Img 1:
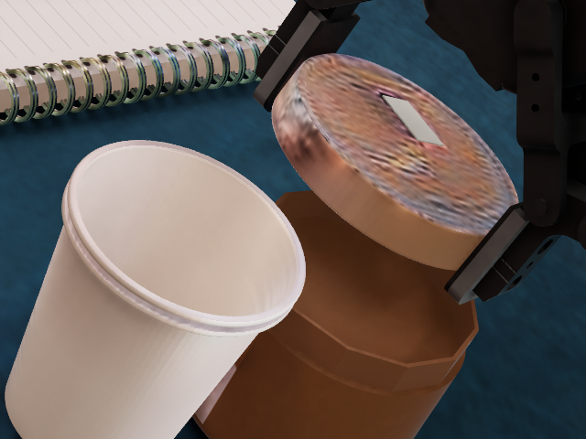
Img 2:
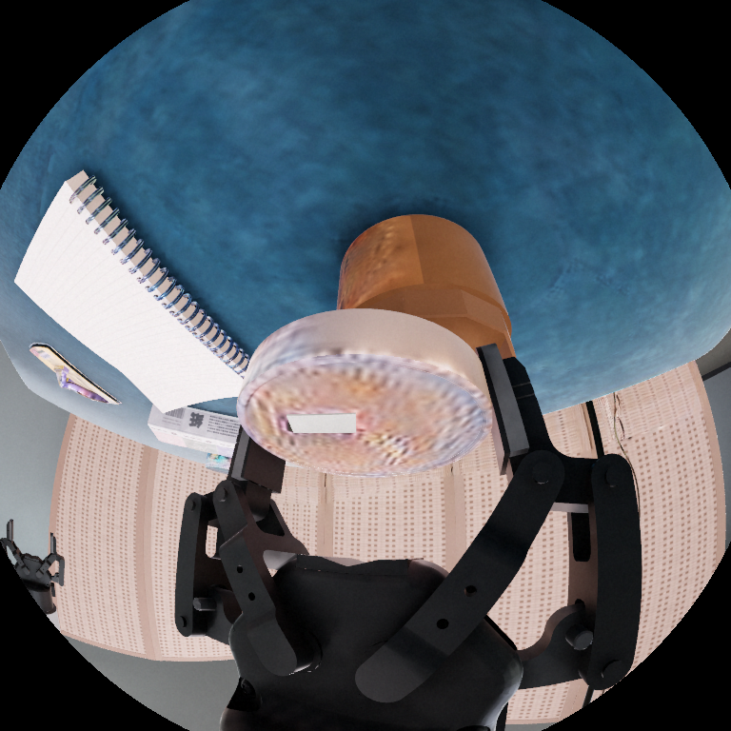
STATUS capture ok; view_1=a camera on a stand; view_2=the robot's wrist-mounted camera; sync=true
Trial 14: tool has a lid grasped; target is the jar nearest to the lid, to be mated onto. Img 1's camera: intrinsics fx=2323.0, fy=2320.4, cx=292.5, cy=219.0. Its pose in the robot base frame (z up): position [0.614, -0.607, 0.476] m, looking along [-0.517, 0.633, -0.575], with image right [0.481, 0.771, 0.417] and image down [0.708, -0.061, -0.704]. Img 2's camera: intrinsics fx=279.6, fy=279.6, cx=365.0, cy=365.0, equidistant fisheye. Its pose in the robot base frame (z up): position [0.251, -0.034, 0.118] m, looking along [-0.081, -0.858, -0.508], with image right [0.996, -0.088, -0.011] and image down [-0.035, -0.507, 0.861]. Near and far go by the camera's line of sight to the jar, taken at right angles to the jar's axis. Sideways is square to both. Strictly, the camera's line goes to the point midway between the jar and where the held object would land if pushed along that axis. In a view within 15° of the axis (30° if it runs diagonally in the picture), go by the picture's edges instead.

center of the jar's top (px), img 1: x=369, y=274
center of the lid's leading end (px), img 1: x=383, y=176
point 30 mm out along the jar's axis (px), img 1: x=412, y=206
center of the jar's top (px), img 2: x=427, y=373
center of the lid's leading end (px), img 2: x=365, y=402
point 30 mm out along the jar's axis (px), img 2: x=433, y=442
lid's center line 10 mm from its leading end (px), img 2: x=364, y=427
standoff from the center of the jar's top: 1.76 cm
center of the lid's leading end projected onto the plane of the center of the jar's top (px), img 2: x=366, y=359
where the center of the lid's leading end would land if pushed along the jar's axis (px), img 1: x=359, y=216
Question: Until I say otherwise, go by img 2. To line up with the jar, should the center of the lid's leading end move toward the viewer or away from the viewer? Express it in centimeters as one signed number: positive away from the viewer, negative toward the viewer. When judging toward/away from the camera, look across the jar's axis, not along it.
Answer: 1.32
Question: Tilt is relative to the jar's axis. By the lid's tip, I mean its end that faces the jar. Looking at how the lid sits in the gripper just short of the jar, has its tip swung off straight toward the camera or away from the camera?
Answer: Its tip has swung 9.7° away from the camera.
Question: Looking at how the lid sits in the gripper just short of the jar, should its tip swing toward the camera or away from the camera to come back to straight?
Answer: Its tip should swing 9.7° toward the camera.
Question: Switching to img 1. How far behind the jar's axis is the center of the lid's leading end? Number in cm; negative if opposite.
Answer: 2.46
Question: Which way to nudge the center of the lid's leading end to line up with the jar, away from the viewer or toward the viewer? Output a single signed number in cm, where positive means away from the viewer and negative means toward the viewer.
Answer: -2.46
